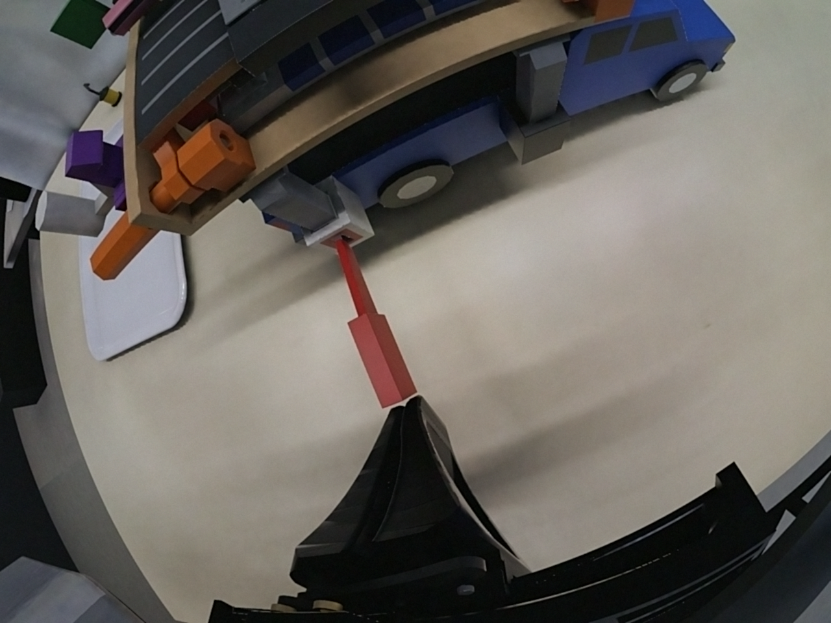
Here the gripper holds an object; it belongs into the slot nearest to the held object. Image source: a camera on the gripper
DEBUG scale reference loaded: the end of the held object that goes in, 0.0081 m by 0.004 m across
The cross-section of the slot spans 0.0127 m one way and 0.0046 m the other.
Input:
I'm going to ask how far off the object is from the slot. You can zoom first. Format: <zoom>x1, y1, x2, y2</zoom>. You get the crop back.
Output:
<zoom>280, 190, 400, 310</zoom>
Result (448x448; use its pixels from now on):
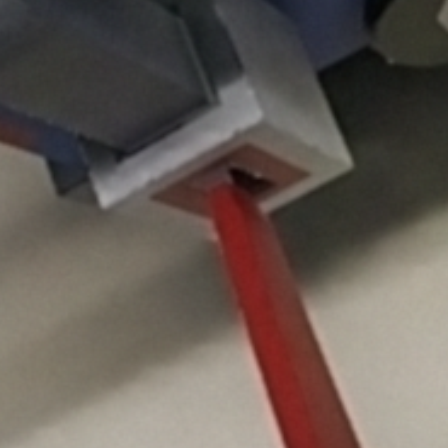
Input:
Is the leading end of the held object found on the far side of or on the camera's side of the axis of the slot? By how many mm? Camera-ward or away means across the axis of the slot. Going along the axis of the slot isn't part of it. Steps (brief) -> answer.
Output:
Leading end at (228,188), slot at (233,184)
Gap along the axis ≈ 2.4 mm
Pushed straight in, it lands at (221,170)
Its miss has a component of 17.7 px towards the camera
Scale that way ≈ 2.76 px/mm
Offset = 17.7 / 2.76 = 6.4 mm
Final answer: Camera's side, 6.4 mm
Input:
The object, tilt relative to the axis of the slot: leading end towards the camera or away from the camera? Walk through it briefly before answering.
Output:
Leading end at (228,188)
30 mm back along its center line: (319,420)
If it were straight, that would be at (318,425)
The difference has a component of 3.5 px towards the camera
At about 1.31 px/mm, that's 3.5 / 1.31 = 2.7 mm
Its tail end leans asin(2.7 / 30) = 5° that way, so its leading end points away from the camera
Final answer: Away
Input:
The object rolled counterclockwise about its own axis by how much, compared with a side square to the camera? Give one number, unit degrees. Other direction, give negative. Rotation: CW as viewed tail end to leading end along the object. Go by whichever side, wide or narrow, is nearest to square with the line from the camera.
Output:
22
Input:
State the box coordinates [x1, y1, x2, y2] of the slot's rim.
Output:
[191, 165, 273, 202]
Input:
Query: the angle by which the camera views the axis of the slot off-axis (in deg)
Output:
71 degrees
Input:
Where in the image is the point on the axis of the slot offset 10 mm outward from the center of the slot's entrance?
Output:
(261,258)
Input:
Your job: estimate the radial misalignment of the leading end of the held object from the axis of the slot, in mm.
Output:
6.5 mm
